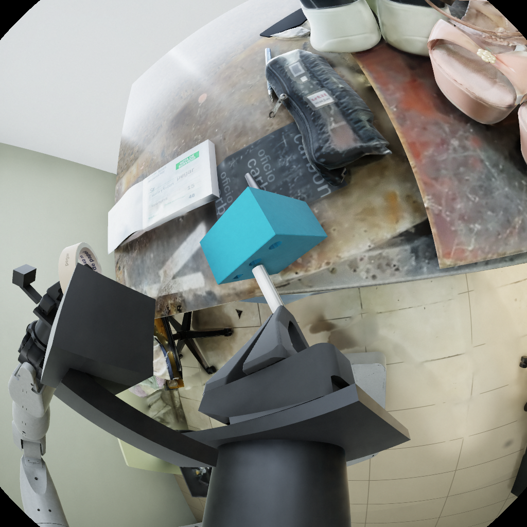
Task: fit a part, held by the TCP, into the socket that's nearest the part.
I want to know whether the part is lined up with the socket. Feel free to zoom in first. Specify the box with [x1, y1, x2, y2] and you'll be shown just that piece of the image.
[200, 220, 300, 320]
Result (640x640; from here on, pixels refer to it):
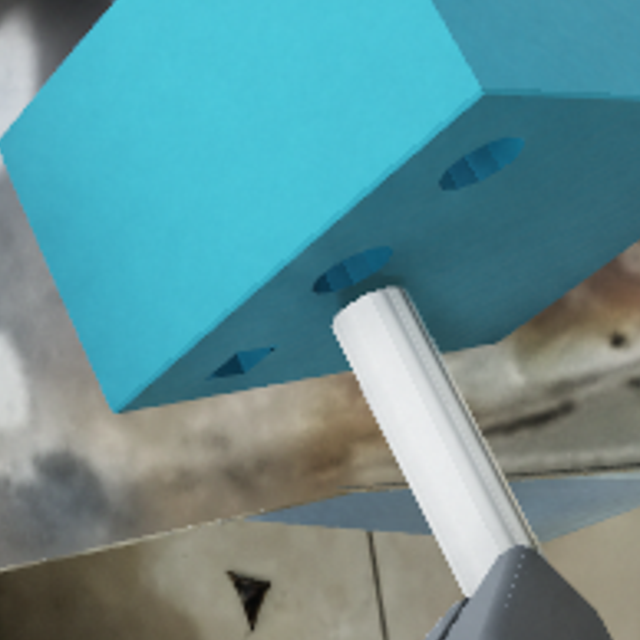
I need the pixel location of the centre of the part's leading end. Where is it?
(370, 310)
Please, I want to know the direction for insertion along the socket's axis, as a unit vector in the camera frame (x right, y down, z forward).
[-0.44, -0.85, 0.27]
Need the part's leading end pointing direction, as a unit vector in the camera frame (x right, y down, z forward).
[-0.43, -0.82, 0.38]
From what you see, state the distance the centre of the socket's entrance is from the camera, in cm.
18.4 cm
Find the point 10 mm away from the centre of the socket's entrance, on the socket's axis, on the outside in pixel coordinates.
(389, 342)
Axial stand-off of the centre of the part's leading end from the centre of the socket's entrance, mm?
4.9 mm
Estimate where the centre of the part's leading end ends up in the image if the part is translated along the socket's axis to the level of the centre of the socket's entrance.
(352, 275)
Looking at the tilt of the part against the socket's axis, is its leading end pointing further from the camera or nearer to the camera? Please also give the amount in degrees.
6° further
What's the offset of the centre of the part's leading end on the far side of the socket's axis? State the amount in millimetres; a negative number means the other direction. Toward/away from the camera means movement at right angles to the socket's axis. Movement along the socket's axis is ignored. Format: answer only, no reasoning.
1.8
